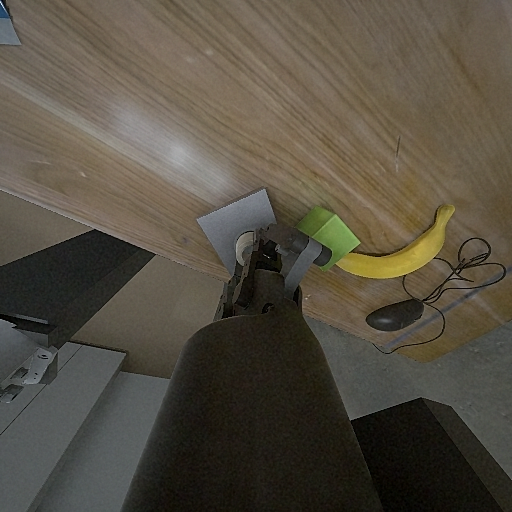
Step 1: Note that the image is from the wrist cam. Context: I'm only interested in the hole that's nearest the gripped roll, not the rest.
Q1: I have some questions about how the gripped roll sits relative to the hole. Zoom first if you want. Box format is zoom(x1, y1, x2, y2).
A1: zoom(200, 190, 300, 290)
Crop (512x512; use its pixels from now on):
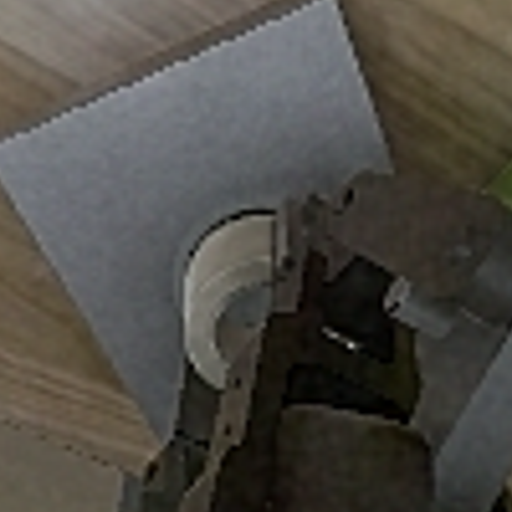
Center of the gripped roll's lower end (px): (264, 284)
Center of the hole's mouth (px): (264, 282)
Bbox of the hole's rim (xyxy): [185, 207, 340, 349]
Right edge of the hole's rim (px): (341, 273)
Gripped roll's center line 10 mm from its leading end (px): (266, 305)
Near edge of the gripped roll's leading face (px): (256, 214)
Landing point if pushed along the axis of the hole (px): (263, 275)
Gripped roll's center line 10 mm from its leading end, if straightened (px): (266, 302)
